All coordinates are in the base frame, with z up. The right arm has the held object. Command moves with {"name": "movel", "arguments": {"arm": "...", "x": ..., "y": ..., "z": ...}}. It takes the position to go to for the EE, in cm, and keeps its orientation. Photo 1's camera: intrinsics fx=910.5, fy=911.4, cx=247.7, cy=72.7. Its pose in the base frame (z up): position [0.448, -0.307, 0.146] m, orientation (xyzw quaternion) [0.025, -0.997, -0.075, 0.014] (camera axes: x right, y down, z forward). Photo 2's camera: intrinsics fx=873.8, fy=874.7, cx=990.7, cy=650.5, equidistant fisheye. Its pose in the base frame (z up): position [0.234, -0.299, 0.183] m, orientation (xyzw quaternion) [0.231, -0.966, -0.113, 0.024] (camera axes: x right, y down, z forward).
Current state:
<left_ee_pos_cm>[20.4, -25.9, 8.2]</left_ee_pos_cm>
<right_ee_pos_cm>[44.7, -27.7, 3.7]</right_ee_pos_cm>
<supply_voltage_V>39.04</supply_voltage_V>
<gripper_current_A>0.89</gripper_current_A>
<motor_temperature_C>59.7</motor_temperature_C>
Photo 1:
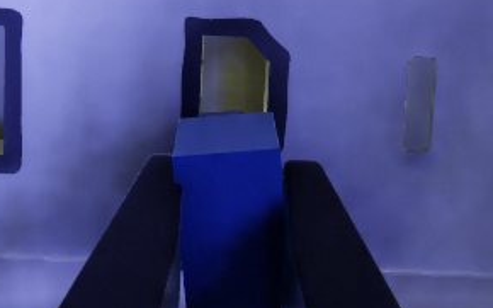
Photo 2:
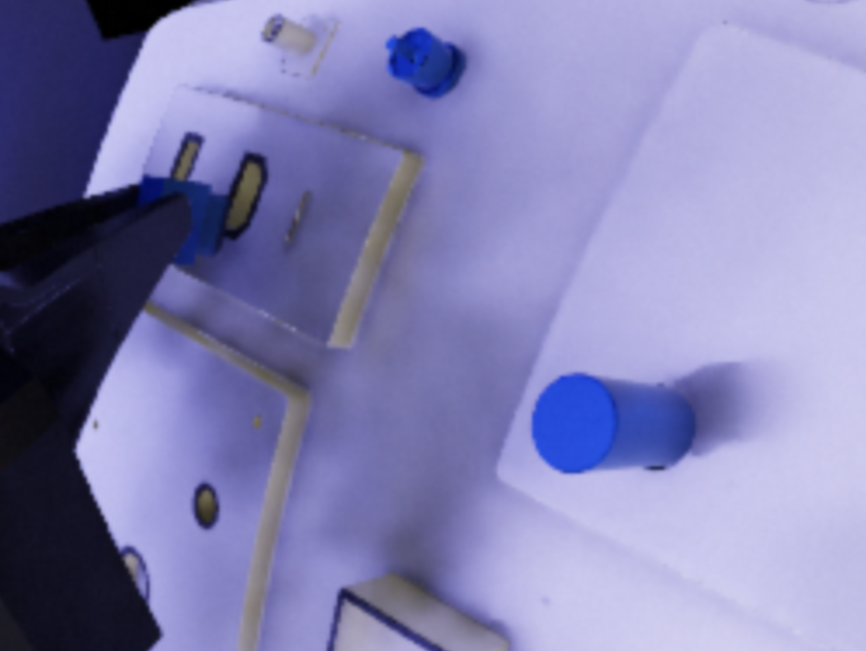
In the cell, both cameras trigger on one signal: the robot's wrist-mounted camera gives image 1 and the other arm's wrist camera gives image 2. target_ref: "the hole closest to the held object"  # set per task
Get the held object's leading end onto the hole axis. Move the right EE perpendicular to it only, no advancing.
{"name": "movel", "arguments": {"arm": "right", "x": 44.7, "y": -28.6, "z": 3.7}}
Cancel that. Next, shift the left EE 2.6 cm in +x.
{"name": "movel", "arguments": {"arm": "left", "x": 23.0, "y": -25.9, "z": 8.2}}
